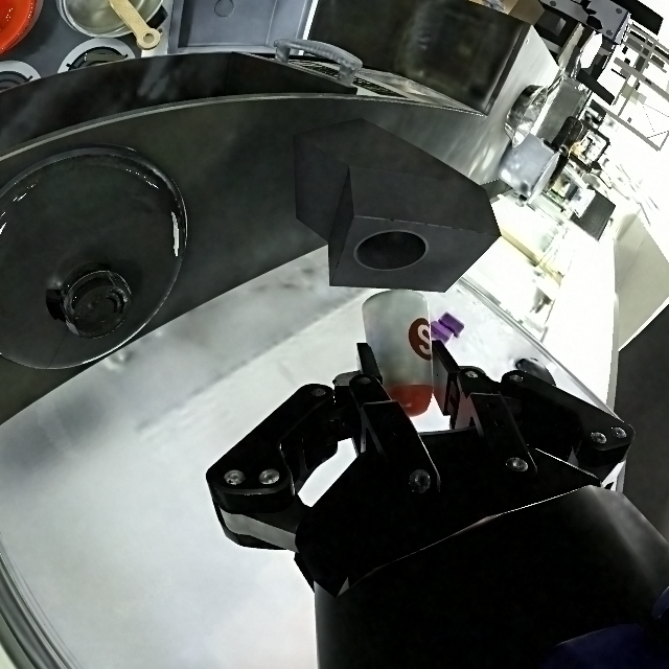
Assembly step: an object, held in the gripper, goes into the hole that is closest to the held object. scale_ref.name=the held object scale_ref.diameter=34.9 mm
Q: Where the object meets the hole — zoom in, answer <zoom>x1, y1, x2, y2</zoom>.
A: <zoom>280, 210, 520, 450</zoom>
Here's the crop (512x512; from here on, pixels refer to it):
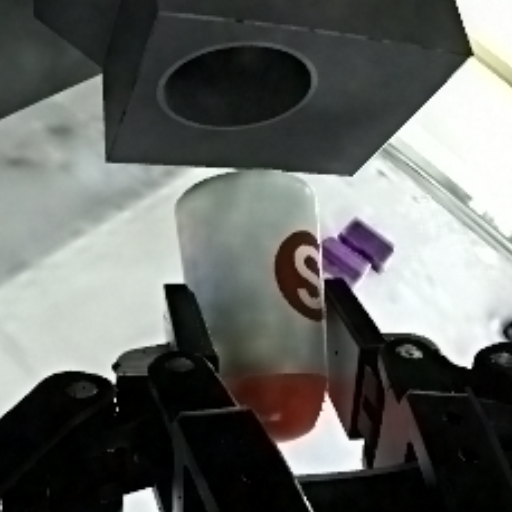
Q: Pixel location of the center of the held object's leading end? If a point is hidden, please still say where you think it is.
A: (244, 195)
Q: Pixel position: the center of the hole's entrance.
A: (237, 89)
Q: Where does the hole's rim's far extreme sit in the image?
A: (242, 125)
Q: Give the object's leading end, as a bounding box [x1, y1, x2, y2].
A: [176, 165, 311, 221]
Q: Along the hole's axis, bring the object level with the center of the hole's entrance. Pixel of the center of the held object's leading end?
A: (230, 90)
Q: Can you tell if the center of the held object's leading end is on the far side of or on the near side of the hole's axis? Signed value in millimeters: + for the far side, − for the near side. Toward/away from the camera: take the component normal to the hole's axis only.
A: +0.1
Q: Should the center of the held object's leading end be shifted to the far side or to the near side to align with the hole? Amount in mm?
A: Near side, 0.1 mm
